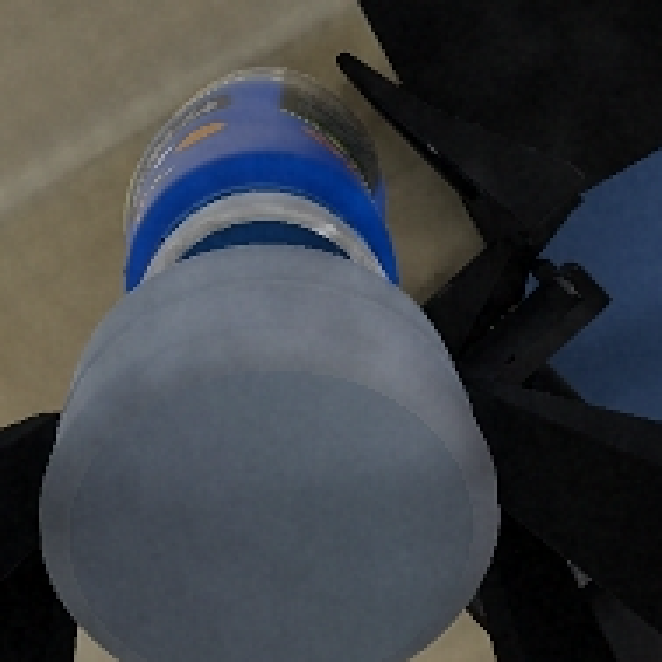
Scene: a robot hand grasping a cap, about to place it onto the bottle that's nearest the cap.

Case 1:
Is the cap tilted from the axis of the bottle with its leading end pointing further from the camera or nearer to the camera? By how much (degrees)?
12 degrees nearer
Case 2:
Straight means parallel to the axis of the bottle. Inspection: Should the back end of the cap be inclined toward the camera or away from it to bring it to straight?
The back end should be inclined 12° toward the camera.
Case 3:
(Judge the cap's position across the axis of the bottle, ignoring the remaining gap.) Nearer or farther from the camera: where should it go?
nearer
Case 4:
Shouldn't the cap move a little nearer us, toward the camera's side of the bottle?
Yes
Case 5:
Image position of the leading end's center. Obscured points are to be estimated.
[265, 422]
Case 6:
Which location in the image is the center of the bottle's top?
[265, 335]
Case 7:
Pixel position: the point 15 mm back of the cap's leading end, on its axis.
[270, 510]
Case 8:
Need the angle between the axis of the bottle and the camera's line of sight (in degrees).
15
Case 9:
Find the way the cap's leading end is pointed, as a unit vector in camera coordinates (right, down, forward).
[-0.05, -0.45, 0.89]
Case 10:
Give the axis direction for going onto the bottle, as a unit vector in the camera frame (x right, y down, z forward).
[-0.04, -0.25, 0.97]
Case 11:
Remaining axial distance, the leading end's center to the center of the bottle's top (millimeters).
Hard to tell from nearly end-on: roughly 15 to 28 mm. A look from the side would settle it.
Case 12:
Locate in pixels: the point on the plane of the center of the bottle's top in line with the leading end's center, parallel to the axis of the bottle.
[261, 359]
